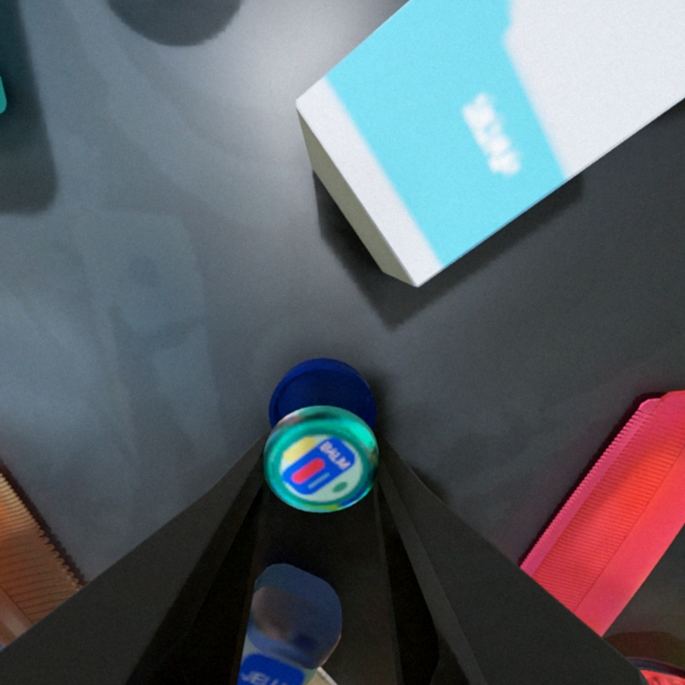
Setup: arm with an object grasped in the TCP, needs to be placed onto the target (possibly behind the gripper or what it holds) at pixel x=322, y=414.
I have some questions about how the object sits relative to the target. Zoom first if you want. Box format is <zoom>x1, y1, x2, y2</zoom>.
<zoom>210, 280, 480, 550</zoom>
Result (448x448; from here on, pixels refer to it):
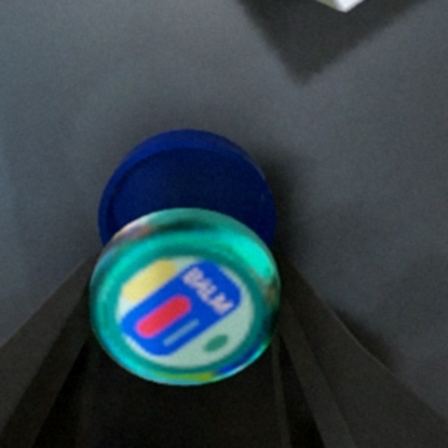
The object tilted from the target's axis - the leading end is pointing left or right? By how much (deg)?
left, 0.8°
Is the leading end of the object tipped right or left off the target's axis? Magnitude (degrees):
left, 0.8°
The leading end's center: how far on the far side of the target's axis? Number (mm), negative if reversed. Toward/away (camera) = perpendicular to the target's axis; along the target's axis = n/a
12.6
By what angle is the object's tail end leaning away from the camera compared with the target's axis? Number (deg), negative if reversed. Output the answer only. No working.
2.3
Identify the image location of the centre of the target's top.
(187, 223)
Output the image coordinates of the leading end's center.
(186, 290)
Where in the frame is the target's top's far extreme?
(183, 299)
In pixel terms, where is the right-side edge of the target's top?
(276, 227)
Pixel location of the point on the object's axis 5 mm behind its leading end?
(185, 307)
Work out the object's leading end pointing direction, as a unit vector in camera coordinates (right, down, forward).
[-0.04, -0.33, 0.94]
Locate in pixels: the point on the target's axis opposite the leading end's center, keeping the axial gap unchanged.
(186, 232)
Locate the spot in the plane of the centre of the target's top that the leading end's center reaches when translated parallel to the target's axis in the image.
(186, 278)
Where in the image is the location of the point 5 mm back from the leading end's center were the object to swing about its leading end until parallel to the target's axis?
(185, 307)
